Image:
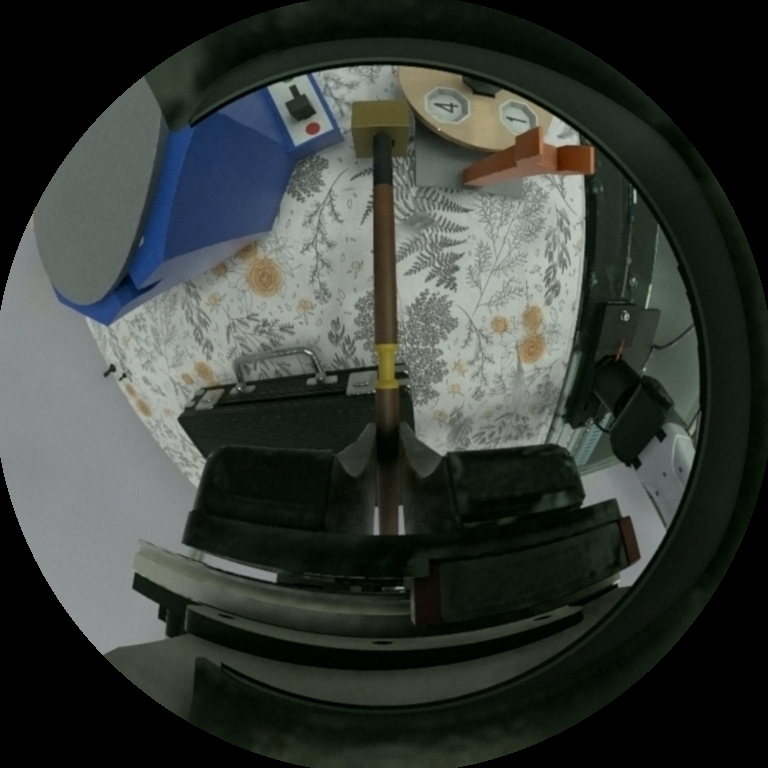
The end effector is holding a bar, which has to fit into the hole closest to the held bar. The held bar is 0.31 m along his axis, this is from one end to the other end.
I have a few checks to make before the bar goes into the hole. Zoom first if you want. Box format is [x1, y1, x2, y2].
[320, 80, 420, 180]
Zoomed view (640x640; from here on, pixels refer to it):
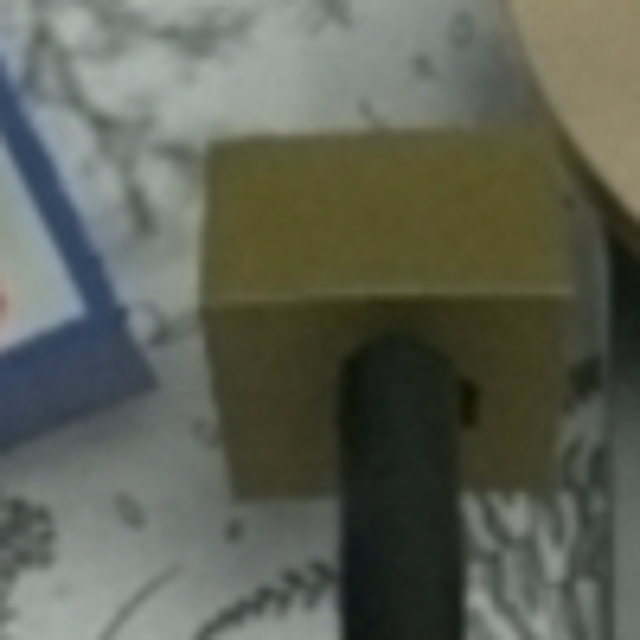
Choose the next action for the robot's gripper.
Move the bar 10.4 mm away from the camera. Then guide it straight in.
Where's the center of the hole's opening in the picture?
[406, 405]
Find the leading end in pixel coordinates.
[397, 357]
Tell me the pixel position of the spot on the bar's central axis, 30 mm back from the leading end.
[401, 548]
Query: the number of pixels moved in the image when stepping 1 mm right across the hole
9.2
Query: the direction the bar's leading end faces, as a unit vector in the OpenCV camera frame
[-0.02, -1.00, -0.10]
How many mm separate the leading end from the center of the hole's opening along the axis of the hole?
2.3 mm
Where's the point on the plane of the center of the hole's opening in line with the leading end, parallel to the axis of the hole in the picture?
[397, 344]
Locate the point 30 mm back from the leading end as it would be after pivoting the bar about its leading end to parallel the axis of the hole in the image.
[403, 549]
